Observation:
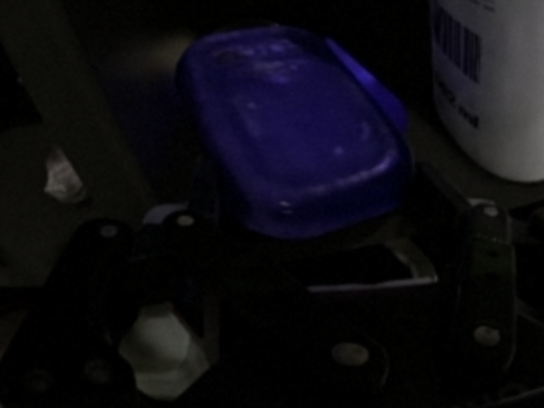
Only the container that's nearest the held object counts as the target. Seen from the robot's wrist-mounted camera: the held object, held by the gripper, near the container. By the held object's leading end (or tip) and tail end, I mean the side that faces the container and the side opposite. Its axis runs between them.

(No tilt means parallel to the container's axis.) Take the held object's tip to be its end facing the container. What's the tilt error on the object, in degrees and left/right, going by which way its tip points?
16° left
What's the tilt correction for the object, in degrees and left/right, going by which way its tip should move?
16° right
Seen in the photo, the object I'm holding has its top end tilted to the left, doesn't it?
No
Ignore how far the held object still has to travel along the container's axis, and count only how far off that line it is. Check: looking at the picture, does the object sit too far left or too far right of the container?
Too far left
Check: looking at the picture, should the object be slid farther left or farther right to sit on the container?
Farther right
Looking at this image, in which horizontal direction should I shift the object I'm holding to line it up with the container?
To the right.
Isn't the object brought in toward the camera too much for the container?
Yes
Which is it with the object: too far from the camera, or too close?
Too close to the camera, 32 mm.
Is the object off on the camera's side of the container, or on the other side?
the camera's side
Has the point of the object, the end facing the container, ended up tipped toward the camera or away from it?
Away from it
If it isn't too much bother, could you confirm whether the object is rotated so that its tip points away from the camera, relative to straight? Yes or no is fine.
Yes
